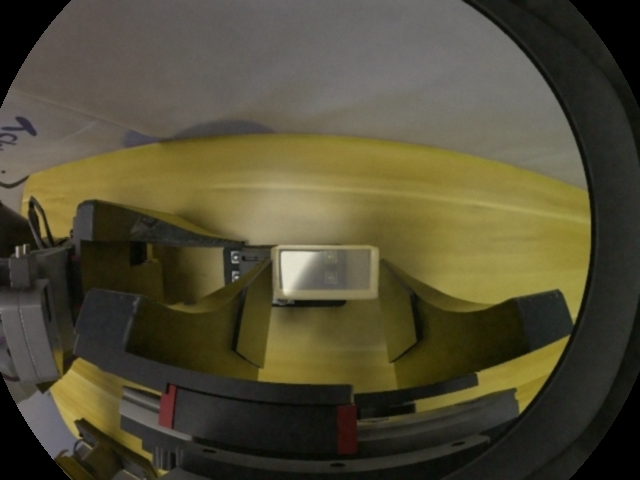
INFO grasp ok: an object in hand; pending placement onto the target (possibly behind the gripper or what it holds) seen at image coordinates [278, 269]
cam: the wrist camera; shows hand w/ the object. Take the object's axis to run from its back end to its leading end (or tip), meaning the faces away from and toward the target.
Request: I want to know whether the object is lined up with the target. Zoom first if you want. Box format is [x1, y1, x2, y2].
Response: [200, 170, 460, 430]
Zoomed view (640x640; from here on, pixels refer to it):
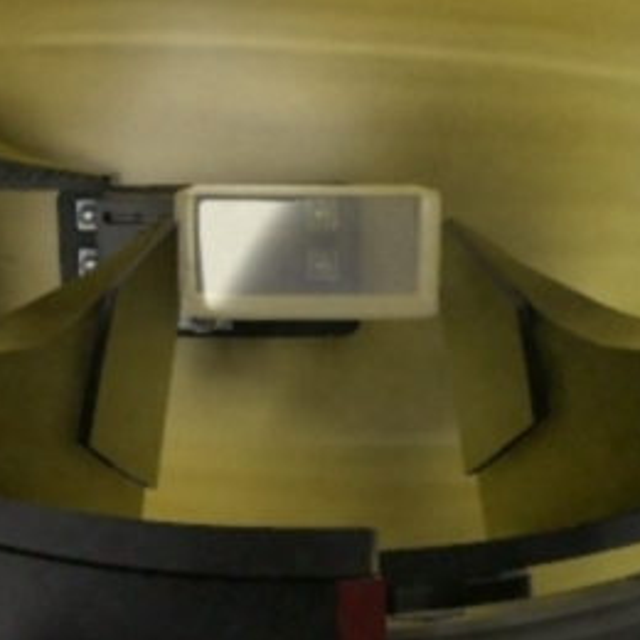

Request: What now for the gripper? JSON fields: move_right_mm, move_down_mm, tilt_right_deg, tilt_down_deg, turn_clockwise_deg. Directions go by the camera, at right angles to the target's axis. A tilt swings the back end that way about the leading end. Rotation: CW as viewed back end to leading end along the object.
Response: {"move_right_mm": -33.0, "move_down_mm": 1.6, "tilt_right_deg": 0, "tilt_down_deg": 0, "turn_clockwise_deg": -1}

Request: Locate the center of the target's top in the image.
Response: (193, 246)

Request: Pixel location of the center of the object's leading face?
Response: (306, 242)

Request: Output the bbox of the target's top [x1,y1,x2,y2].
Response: [92, 195, 300, 294]

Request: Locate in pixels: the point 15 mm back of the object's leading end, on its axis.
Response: (307, 250)

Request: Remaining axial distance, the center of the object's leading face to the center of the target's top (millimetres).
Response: Hard to tell when looking along the axis: about 0 to 16 mm. A look from the side would settle it.

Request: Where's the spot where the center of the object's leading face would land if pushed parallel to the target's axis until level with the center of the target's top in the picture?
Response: (306, 241)
